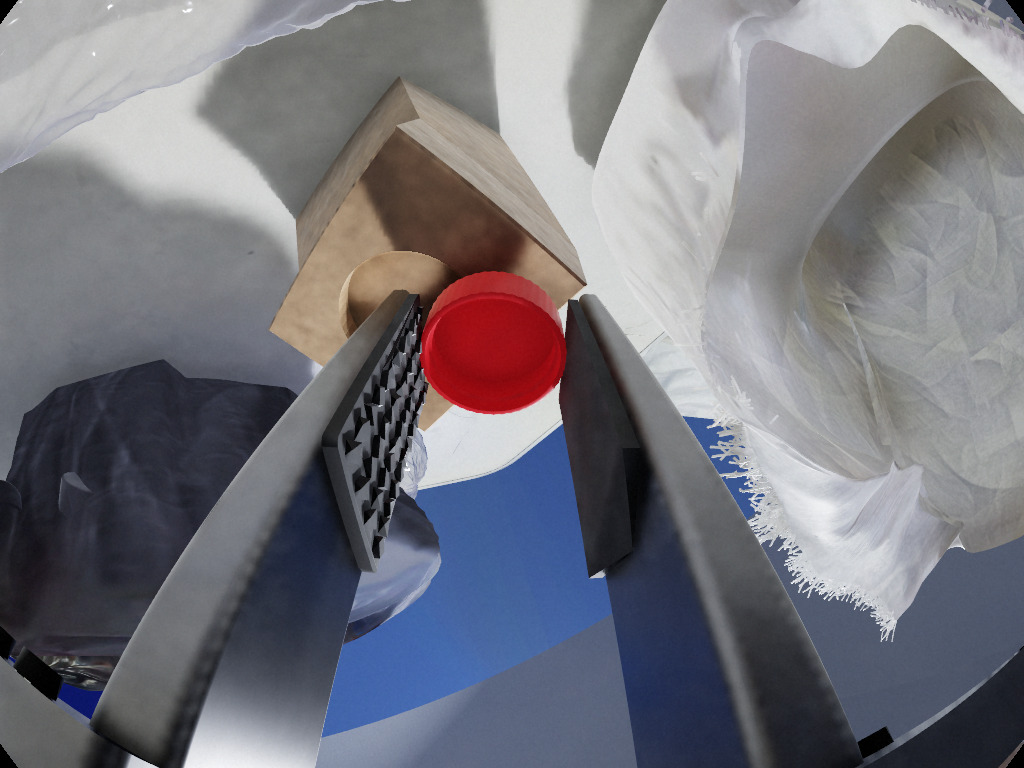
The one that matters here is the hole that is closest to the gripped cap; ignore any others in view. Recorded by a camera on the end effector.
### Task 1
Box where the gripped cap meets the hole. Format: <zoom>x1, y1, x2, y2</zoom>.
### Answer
<zoom>250, 110, 750, 610</zoom>
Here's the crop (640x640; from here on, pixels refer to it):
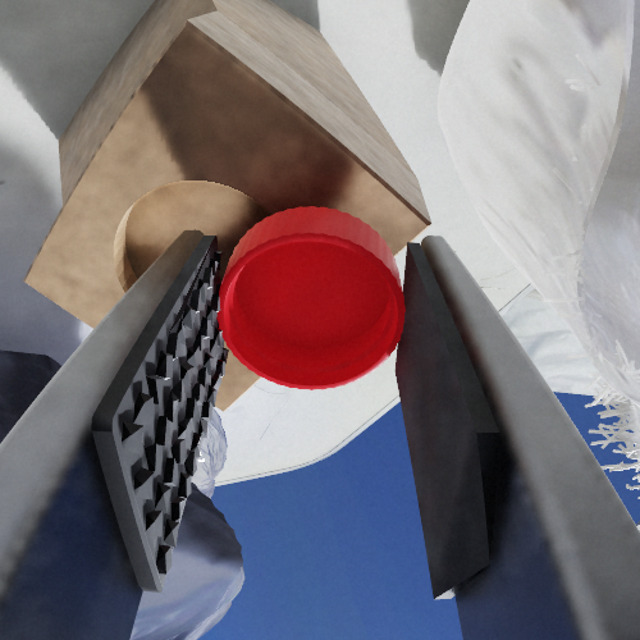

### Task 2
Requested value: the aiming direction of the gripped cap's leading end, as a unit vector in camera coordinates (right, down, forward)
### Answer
[0.00, -0.61, 0.79]

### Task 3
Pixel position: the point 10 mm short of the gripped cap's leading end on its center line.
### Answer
(310, 314)

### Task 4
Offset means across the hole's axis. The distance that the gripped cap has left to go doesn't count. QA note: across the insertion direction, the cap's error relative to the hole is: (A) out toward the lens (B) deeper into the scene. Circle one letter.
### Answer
A

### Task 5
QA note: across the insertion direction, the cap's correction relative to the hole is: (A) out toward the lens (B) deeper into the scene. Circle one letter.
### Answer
B

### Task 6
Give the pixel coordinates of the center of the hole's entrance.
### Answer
(200, 267)

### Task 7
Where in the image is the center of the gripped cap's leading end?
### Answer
(312, 283)

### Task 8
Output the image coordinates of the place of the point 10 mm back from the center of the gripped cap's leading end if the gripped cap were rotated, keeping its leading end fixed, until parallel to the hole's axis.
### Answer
(309, 315)

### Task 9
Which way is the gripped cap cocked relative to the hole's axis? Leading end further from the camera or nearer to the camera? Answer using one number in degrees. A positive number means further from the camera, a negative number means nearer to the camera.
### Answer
1

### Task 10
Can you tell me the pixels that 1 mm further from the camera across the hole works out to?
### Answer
4.4

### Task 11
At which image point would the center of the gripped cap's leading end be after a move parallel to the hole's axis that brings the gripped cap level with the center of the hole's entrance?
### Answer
(314, 263)

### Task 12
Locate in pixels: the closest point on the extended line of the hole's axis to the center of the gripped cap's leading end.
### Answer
(192, 286)

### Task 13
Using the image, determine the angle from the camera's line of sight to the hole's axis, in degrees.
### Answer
33

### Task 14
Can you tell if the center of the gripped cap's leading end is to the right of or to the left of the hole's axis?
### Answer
Right

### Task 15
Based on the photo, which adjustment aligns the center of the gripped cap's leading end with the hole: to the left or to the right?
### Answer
Left
